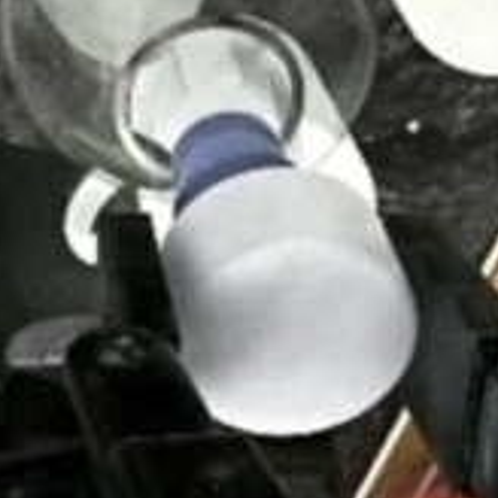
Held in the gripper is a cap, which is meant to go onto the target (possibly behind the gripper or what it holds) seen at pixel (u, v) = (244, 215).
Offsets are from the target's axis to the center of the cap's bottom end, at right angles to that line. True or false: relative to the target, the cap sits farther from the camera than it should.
True
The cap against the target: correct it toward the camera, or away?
toward the camera
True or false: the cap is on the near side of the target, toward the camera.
False
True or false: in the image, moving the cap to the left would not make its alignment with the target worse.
True
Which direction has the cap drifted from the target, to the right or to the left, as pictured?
It has drifted to the right.
